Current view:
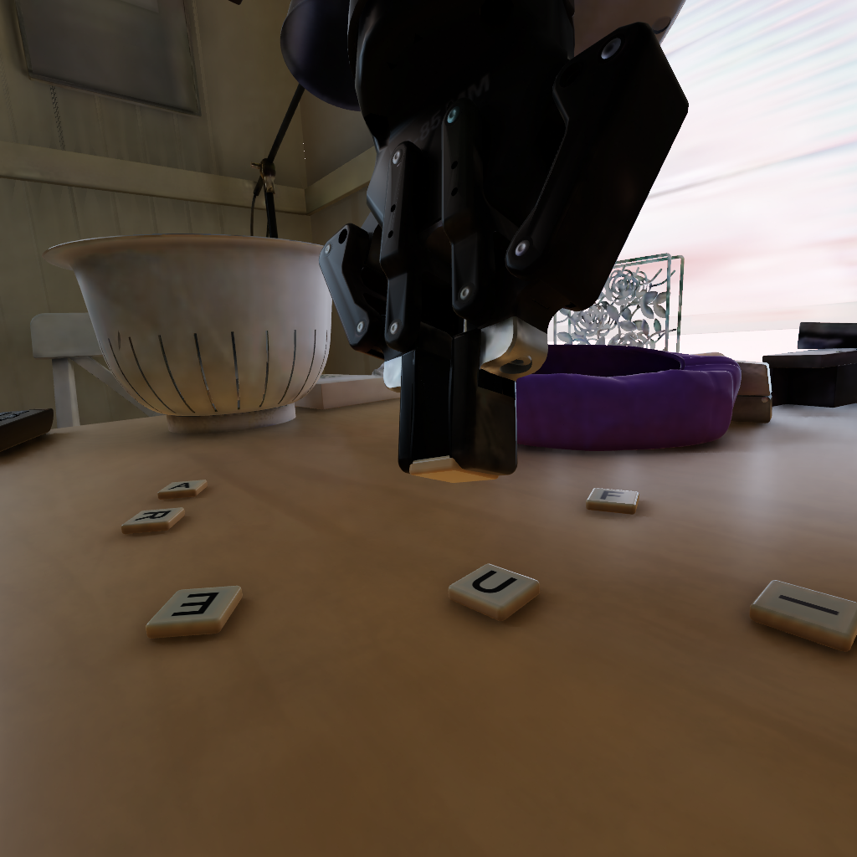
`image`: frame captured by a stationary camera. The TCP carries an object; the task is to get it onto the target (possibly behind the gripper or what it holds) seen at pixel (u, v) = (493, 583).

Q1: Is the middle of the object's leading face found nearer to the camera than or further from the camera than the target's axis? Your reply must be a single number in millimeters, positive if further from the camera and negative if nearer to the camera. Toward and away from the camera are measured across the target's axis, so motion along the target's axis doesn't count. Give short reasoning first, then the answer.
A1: Leading end at [453, 477], target at [493, 583]
Gap along the axis ≈ 28.4 mm
Pushed straight on, it lands at [458, 570]
Its miss has a component of 13.0 px further from the camera
Scale that way ≈ 1.69 px/mm
Offset = 13.0 / 1.69 = 7.7 mm
So: 7.7
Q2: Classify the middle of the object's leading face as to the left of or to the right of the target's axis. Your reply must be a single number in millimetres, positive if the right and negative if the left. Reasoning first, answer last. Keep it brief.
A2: Leading end at [453, 477], target at [493, 583]
Gap along the axis ≈ 28.4 mm
Pushed straight on, it lands at [458, 570]
Its miss has a component of 35.0 px to the left
Scale that way ≈ 3.52 px/mm
Offset = 35.0 / 3.52 = 9.9 mm
So: -9.9
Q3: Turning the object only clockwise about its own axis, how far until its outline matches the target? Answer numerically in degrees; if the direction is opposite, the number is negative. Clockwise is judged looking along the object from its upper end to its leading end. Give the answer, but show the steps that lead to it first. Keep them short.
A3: Across its leading end, its midline runs from [430, 479] to [478, 474]
Matched to the target, that would run from [430, 479] to [479, 474]
So it's rolled about 2° clockwise
So: -2
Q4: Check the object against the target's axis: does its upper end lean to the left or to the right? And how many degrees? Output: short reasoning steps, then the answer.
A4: Leading end at [453, 477]
10 mm back along its center line: [455, 442]
If it were straight, that would be at [452, 442]
The difference has a component of 2.7 px to the right
At about 3.52 px/mm, that's 2.7 / 3.52 = 0.8 mm
Its upper end leans asin(0.8 / 10) = 5° that way, so its leading end points to the left
So: right, 5°
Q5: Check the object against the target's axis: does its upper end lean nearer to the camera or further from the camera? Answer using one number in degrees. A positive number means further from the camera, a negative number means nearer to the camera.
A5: 25
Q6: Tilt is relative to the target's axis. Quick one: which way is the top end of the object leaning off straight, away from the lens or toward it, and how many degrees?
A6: Away from the lens, 25°
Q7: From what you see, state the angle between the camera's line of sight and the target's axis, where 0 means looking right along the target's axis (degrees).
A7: 62°
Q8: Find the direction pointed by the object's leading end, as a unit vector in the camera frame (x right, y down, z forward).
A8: [-0.06, 0.97, -0.25]
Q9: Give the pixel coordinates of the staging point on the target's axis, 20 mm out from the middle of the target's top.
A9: [491, 514]
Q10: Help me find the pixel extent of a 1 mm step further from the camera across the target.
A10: 1.8
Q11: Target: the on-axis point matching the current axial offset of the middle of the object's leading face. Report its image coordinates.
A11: [490, 484]
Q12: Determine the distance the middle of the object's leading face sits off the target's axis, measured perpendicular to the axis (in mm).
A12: 12.6 mm
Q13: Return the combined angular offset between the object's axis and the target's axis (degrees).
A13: 25°
